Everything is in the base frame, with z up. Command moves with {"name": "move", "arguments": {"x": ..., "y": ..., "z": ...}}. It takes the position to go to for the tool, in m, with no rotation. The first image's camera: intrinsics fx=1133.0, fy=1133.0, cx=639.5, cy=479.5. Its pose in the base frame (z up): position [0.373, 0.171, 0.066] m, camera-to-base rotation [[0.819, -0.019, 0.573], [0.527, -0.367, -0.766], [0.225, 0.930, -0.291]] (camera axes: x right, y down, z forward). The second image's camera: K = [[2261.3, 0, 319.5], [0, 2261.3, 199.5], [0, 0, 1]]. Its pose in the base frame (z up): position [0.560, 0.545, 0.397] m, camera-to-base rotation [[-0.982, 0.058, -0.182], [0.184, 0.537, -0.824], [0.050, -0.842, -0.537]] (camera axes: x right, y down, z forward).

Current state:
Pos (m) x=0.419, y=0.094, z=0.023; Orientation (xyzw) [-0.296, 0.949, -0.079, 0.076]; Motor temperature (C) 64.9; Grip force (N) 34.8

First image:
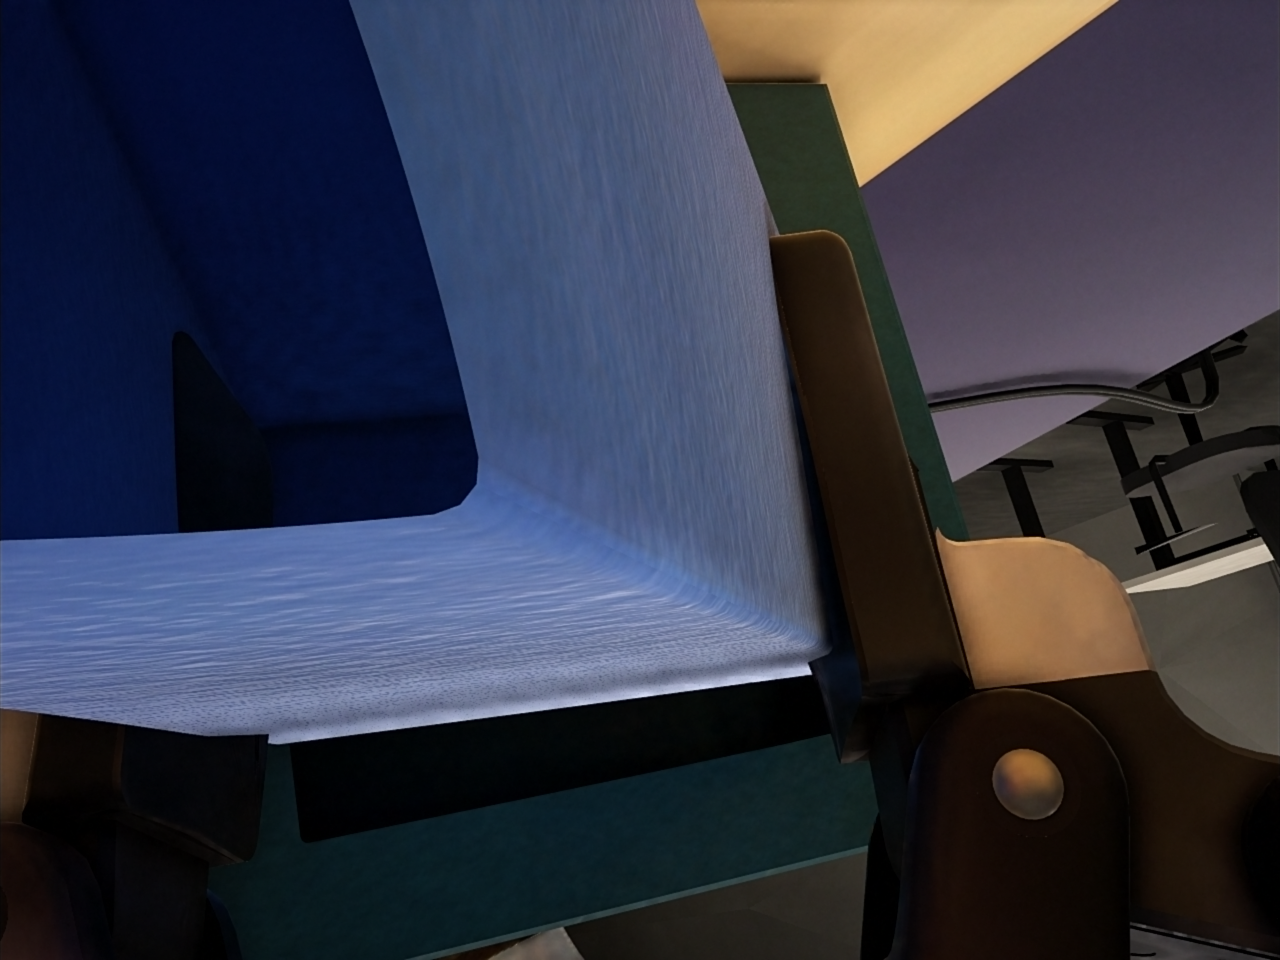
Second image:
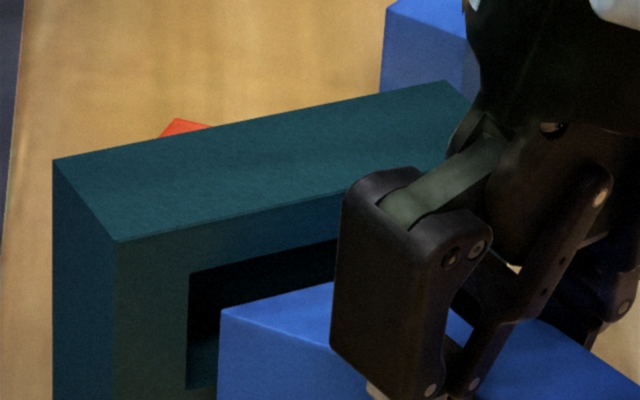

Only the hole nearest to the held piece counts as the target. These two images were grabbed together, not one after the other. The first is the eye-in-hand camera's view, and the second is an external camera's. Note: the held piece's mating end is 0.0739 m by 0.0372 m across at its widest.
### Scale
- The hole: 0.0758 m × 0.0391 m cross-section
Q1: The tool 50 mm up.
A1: {"name": "move", "arguments": {"x": 0.419, "y": 0.094, "z": 0.073}}

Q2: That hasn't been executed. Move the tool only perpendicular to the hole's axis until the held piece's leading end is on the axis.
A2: {"name": "move", "arguments": {"x": 0.421, "y": 0.095, "z": 0.031}}
